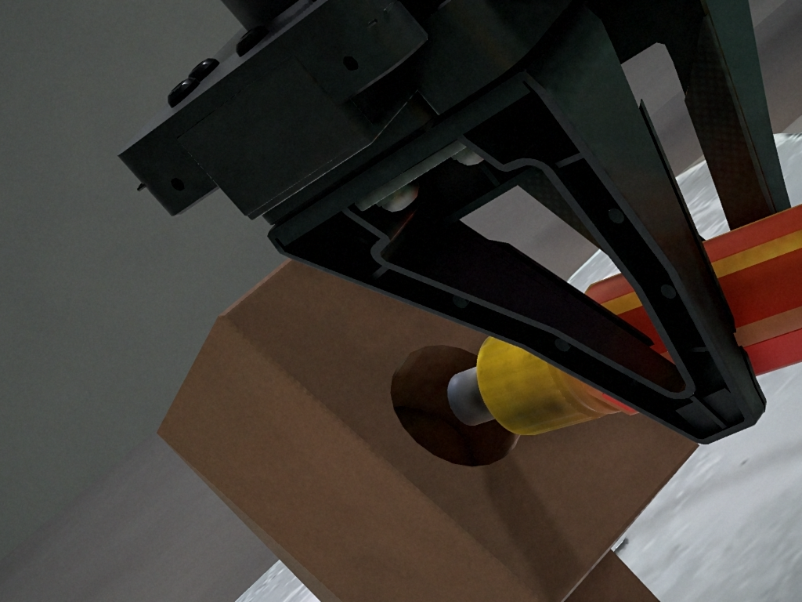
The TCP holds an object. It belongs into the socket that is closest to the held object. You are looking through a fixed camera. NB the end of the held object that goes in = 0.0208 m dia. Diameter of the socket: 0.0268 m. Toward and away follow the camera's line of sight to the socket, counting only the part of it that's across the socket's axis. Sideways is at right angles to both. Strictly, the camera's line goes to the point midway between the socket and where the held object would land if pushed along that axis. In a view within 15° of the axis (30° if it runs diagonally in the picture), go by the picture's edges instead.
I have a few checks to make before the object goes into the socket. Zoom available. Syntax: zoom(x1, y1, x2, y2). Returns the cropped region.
zoom(230, 80, 670, 520)
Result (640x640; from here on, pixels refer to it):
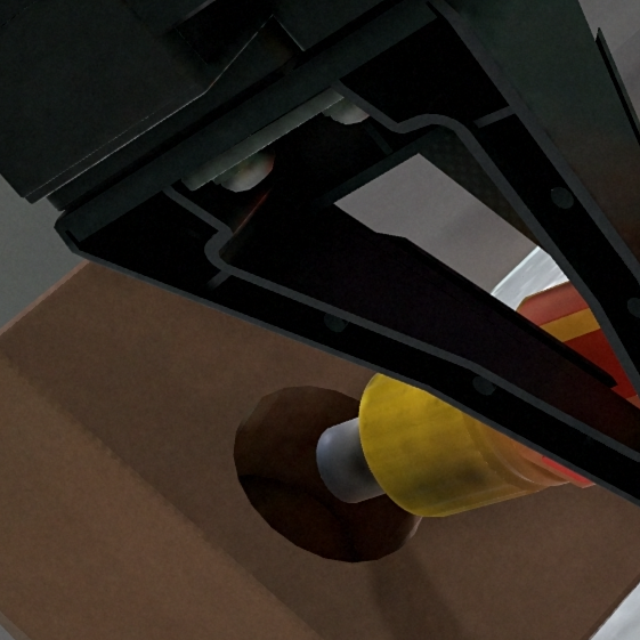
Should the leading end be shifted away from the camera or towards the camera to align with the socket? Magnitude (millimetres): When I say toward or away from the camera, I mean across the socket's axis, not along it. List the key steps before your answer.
Leading end at x=340, y=465, socket at x=330, y=472
Gap along the axis ≈ 2.8 mm
Pushed straight in, it lands at x=332, y=477
Its miss has a component of 2.6 px towards the camera
Scale that way ≈ 5.87 px/mm
Offset = 2.6 / 5.87 = 0.4 mm
Final answer: away, 0.4 mm
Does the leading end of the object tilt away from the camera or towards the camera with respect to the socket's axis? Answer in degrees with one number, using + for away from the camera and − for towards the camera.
1
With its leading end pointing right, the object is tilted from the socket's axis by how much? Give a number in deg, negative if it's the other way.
-25
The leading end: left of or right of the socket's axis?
right
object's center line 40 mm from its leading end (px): x=566, y=387
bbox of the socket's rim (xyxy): [233, 386, 425, 562]
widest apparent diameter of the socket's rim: 208 px
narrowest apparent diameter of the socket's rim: 155 px
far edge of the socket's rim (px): x=374, y=409
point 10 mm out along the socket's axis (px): x=359, y=430
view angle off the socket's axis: 41°
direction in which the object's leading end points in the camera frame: [-0.66, 0.27, 0.70]
